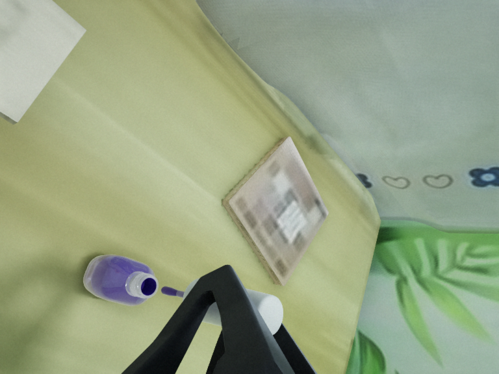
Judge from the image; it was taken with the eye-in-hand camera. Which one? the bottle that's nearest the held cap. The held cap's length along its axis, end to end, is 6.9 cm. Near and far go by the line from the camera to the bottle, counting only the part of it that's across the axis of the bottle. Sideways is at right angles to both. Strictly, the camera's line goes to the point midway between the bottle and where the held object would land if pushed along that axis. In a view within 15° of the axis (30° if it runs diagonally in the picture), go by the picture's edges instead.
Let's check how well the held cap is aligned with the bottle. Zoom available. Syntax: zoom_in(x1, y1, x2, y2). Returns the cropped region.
zoom_in(90, 250, 210, 370)
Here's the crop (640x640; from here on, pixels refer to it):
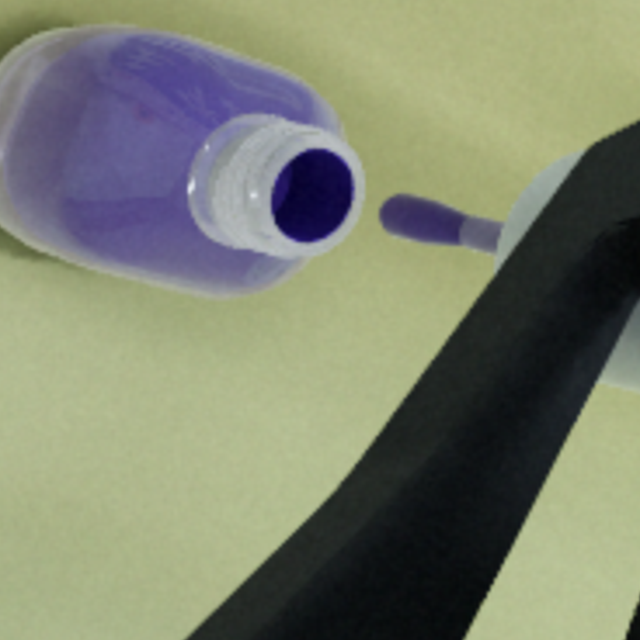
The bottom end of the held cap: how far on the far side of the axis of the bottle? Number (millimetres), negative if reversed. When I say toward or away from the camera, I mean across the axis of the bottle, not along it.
-6.4
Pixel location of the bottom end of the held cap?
[392, 212]
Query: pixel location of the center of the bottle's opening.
[313, 195]
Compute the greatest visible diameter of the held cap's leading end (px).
46 px
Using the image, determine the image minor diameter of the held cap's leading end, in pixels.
37 px
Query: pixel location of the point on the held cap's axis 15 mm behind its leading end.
[490, 236]
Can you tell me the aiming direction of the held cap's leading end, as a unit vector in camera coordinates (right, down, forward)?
[-0.70, 0.06, 0.71]
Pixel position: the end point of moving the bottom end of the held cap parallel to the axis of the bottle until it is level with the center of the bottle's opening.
[258, 180]
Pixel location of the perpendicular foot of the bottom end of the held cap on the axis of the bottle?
[449, 229]
